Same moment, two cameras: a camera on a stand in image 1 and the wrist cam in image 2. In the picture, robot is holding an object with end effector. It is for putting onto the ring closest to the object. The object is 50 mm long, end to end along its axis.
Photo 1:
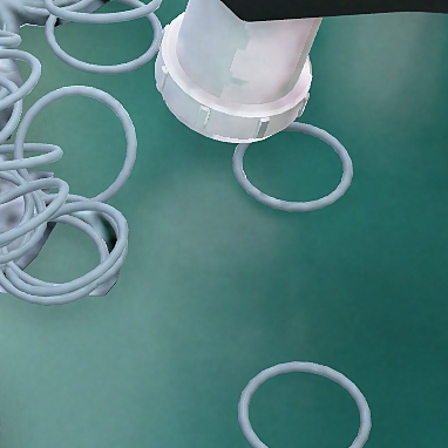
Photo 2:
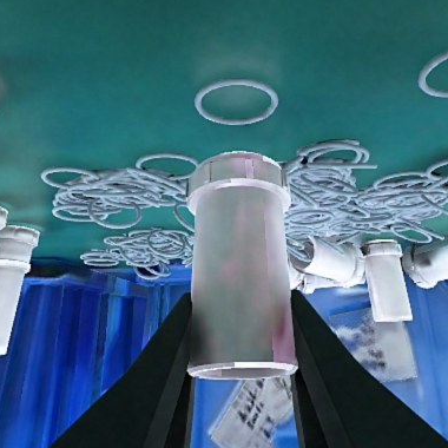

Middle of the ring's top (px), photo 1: (293, 162)
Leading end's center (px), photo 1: (224, 94)
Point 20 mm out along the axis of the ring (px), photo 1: (305, 91)
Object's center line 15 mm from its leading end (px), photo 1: (243, 40)
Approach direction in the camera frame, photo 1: [-0.05, 0.64, 0.76]
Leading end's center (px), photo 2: (238, 174)
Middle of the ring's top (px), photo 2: (236, 105)
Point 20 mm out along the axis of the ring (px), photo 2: (238, 170)
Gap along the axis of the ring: 15 mm
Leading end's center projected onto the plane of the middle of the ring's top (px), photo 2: (237, 130)
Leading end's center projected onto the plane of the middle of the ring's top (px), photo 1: (218, 147)
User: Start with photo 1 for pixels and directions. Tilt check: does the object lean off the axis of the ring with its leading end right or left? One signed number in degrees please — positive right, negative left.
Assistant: -9
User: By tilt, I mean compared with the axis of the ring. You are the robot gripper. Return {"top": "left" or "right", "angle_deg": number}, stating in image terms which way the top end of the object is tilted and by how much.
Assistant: {"top": "right", "angle_deg": 9}
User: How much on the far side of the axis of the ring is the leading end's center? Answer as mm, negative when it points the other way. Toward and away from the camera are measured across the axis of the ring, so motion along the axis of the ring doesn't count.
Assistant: 1
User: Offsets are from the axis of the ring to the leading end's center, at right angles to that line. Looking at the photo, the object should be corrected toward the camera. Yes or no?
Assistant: Yes
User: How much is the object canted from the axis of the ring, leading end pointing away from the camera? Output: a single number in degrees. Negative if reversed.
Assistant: 1
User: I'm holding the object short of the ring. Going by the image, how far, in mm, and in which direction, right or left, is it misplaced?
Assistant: 15 mm, left
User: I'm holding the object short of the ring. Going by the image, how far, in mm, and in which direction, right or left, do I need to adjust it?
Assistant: 15 mm, right
